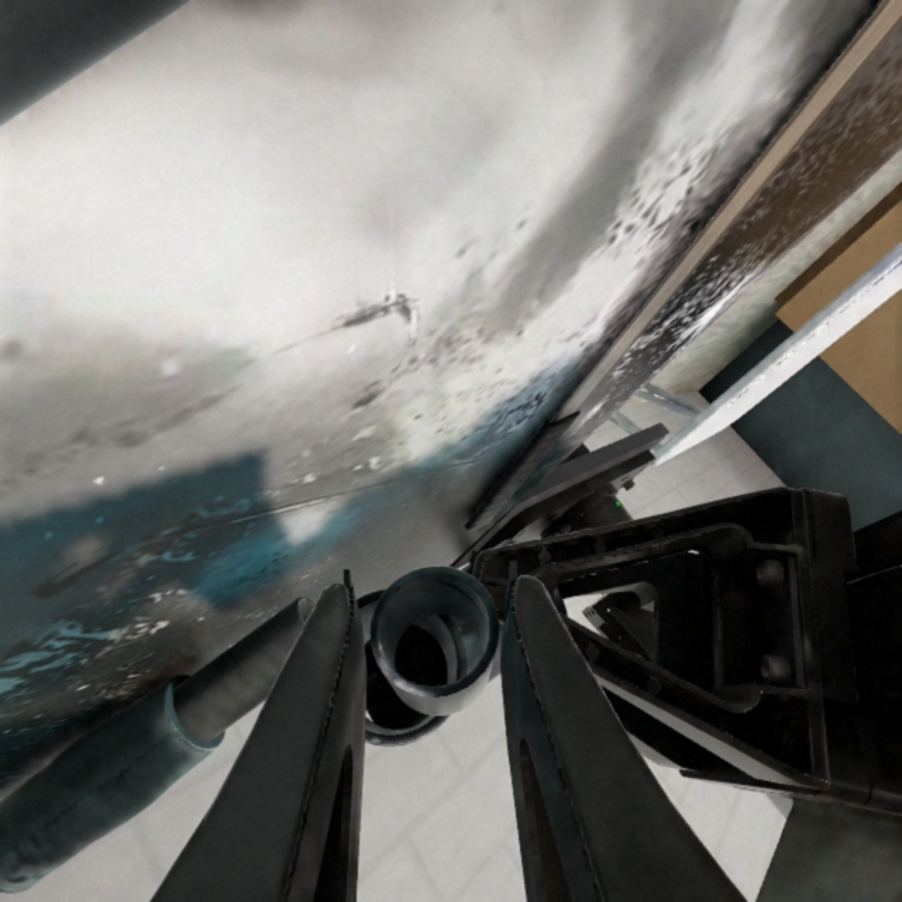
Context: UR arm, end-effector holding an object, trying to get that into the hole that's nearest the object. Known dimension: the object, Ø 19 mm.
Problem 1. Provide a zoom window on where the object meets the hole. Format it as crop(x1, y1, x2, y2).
crop(240, 420, 590, 770)
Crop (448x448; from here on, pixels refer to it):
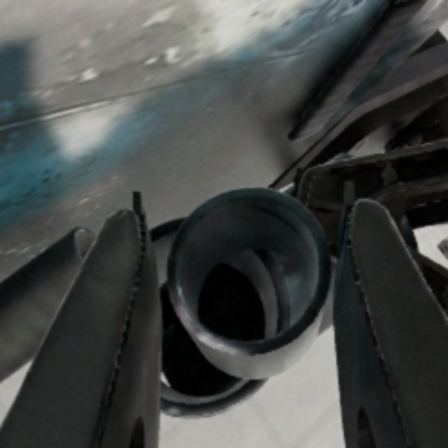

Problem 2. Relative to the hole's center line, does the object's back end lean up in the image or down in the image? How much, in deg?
6 degrees up

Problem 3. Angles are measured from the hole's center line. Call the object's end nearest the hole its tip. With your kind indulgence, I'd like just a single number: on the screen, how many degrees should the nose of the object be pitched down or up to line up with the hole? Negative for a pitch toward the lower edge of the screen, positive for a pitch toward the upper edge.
+6°

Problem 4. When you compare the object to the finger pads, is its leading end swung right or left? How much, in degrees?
2 degrees right

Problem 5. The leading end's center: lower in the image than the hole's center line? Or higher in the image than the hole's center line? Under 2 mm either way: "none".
none

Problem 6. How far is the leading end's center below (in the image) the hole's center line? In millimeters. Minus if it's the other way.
-0.4

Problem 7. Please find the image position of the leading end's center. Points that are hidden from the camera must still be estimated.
[255, 306]

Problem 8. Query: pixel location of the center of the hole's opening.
[195, 311]

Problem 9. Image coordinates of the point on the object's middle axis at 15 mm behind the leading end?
[251, 283]

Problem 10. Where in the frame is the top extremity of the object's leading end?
[255, 239]

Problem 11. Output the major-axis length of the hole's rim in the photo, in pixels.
177

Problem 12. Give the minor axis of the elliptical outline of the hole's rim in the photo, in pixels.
164

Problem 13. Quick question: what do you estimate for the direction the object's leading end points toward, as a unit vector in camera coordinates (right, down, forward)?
[0.01, 0.51, 0.86]

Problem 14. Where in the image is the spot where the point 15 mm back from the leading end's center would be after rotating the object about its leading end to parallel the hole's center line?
[260, 295]

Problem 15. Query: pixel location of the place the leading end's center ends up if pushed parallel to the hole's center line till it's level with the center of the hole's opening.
[253, 309]
